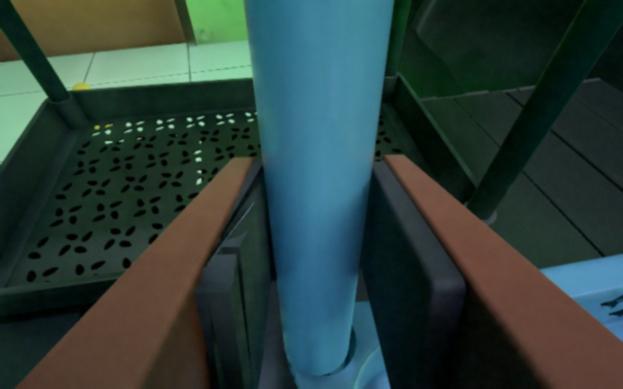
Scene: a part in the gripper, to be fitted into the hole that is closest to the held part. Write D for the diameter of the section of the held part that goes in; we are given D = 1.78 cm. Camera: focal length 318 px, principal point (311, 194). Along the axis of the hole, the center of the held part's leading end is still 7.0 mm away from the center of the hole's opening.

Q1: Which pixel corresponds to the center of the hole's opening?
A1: (323, 338)
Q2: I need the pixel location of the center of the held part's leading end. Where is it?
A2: (316, 345)
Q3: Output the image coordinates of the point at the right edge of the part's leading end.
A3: (348, 348)
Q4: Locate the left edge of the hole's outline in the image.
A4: (291, 334)
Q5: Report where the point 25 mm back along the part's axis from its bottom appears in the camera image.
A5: (316, 283)
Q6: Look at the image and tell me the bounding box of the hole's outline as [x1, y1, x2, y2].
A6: [291, 307, 355, 374]
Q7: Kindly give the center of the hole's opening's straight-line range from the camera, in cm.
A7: 10.5 cm
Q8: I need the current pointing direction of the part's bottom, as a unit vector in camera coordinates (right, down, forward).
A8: [0.00, 0.84, 0.55]
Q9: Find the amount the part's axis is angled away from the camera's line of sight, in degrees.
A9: 32
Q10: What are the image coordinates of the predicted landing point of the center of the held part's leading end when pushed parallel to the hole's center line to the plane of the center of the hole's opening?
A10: (315, 352)
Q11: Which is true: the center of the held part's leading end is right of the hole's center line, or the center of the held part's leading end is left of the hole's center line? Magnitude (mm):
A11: 1.9 mm left
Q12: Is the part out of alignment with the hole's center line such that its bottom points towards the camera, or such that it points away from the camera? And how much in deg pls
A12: 16° towards
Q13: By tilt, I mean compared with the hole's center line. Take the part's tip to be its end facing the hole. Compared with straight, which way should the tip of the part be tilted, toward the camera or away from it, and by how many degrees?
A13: Away from the camera, 16°
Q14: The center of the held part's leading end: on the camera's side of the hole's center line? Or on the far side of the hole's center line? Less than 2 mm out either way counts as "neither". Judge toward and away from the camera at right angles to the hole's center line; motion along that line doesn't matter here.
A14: camera's side
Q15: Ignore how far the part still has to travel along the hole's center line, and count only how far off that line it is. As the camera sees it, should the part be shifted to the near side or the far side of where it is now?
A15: the far side
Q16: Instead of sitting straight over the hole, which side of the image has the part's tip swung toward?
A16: Right
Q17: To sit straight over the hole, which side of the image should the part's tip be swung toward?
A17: Left
